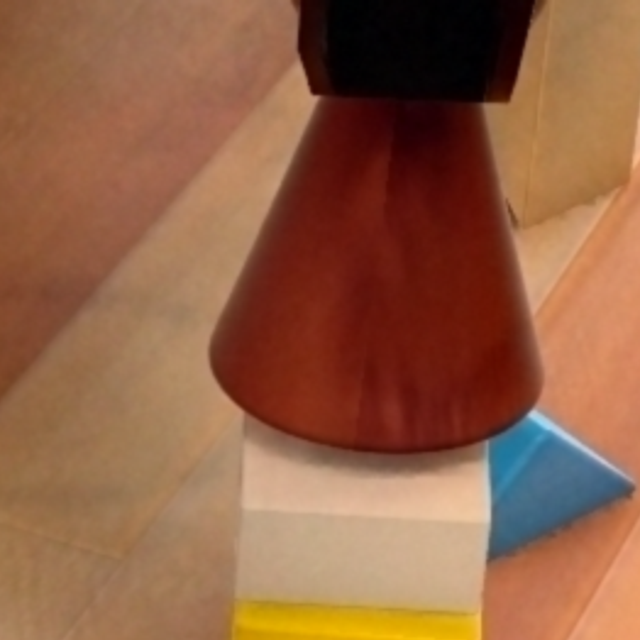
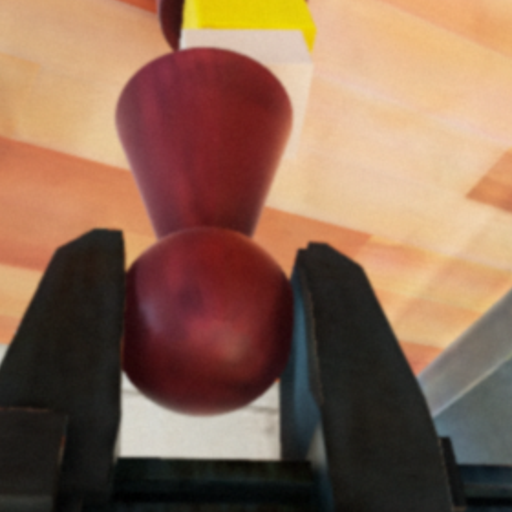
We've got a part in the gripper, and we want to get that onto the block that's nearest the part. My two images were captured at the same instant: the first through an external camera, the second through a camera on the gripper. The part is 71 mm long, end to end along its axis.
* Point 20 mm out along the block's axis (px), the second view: (259, 174)
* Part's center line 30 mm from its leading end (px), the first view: (398, 143)
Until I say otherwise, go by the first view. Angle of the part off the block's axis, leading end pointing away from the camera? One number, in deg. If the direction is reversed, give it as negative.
-6
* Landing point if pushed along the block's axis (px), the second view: (203, 112)
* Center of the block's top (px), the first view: (366, 437)
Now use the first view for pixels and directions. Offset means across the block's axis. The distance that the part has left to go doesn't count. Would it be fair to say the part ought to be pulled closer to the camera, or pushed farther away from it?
pulled
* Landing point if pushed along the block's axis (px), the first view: (374, 389)
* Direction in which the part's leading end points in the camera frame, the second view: [-0.07, -0.69, 0.72]
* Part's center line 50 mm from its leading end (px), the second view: (207, 296)
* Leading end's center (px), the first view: (376, 372)
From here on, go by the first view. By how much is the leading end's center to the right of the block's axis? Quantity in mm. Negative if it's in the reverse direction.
0
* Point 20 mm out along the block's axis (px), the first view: (380, 295)
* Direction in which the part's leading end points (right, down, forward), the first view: [-0.13, 0.86, 0.50]
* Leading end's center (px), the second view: (205, 119)
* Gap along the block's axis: 2 mm
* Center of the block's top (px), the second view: (245, 115)
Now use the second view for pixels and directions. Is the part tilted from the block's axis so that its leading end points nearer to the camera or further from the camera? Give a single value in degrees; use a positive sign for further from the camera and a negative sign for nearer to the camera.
1
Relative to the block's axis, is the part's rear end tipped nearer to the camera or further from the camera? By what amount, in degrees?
Nearer, 1°
